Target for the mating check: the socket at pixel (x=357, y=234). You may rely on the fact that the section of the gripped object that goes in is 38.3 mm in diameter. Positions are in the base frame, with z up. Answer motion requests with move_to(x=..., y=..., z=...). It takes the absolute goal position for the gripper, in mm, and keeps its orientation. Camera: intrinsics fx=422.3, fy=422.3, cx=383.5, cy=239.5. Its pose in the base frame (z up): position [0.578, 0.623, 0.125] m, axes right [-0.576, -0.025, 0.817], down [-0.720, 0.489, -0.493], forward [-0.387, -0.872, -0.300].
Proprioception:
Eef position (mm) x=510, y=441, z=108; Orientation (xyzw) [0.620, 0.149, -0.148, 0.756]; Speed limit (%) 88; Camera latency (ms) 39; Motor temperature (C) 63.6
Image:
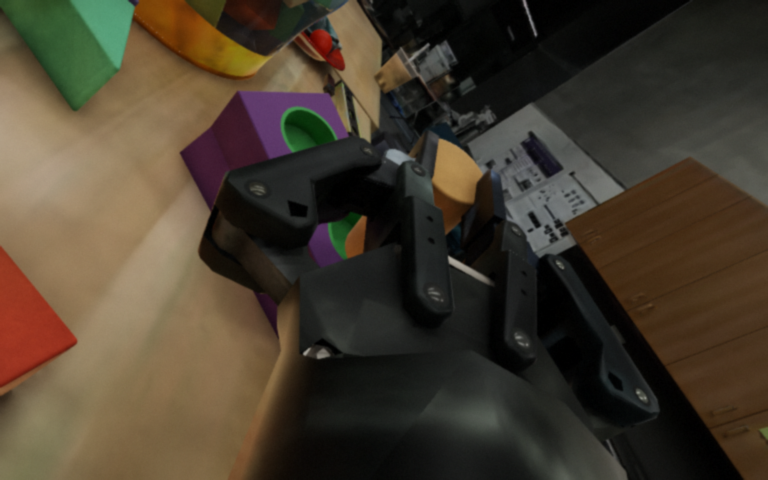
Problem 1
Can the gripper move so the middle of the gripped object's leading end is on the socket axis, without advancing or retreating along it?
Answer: move_to(x=516, y=417, z=117)
